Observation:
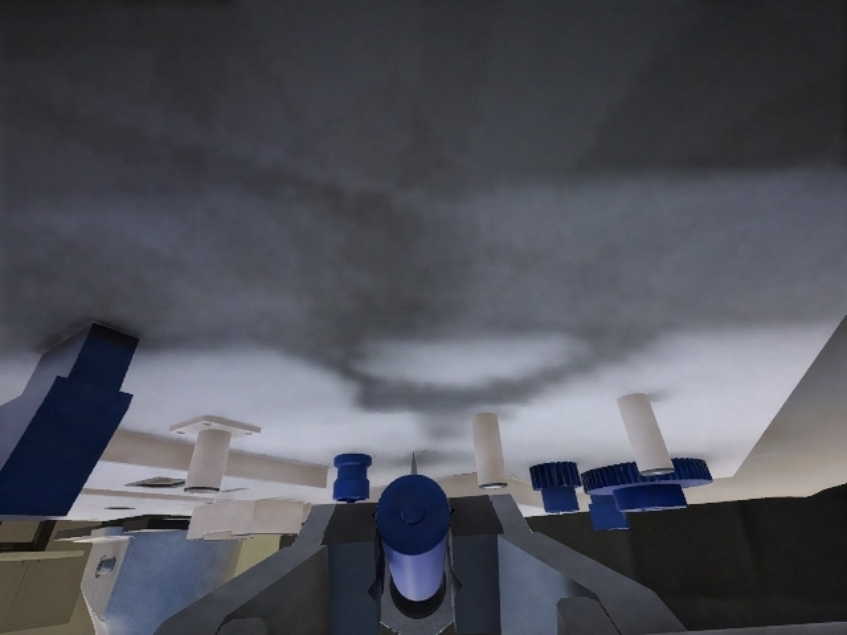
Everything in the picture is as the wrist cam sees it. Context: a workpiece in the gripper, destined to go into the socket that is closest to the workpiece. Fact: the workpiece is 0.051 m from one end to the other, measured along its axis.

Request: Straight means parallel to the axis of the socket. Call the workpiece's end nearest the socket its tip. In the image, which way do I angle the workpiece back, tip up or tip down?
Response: Tip up
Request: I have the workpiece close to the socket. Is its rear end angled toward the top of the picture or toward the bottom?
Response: Top
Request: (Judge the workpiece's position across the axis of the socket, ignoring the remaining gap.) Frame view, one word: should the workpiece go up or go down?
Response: down
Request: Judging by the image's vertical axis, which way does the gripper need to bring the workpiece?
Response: Down
